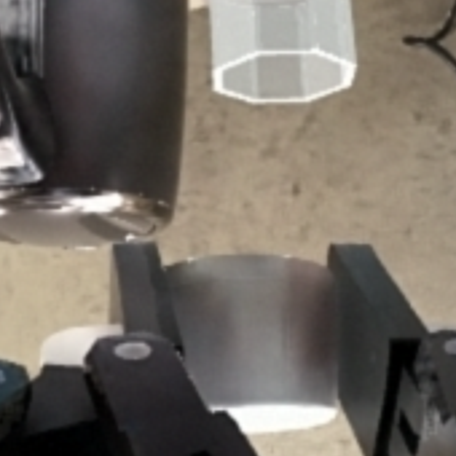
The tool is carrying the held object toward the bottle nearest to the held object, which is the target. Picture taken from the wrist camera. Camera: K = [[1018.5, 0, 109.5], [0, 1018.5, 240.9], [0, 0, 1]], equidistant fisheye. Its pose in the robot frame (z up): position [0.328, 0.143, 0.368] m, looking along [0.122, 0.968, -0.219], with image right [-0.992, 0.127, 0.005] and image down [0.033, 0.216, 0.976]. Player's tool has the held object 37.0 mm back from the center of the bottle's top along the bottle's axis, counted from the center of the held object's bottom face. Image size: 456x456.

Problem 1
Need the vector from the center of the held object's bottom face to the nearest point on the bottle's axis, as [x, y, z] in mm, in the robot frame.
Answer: [-9.7, 2.8, 0.0]
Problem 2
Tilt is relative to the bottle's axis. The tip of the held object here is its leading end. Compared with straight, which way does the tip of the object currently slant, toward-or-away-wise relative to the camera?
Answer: Away from the camera
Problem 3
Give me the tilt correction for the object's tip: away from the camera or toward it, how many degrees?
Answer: Toward the camera, 5°
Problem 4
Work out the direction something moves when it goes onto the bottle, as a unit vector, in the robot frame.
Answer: [0.00, 0.00, -1.00]
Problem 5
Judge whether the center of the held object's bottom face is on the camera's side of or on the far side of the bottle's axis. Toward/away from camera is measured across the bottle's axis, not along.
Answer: camera's side
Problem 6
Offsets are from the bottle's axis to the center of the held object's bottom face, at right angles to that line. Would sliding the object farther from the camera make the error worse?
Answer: No
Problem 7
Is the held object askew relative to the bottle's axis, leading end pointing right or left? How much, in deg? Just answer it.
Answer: left, 1 degree
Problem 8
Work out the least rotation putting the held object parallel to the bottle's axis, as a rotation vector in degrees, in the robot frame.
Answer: [-5, 1, 0]
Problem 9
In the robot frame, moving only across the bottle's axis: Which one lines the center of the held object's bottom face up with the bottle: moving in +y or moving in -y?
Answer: +y
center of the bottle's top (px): [283, 78]
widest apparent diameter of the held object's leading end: 192 px
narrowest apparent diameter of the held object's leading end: 52 px
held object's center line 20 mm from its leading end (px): [241, 399]
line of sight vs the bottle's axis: 68 degrees
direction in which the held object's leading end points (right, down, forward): [0.00, -0.95, 0.31]
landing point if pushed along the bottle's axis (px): [229, 74]
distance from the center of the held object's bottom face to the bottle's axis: 10 mm
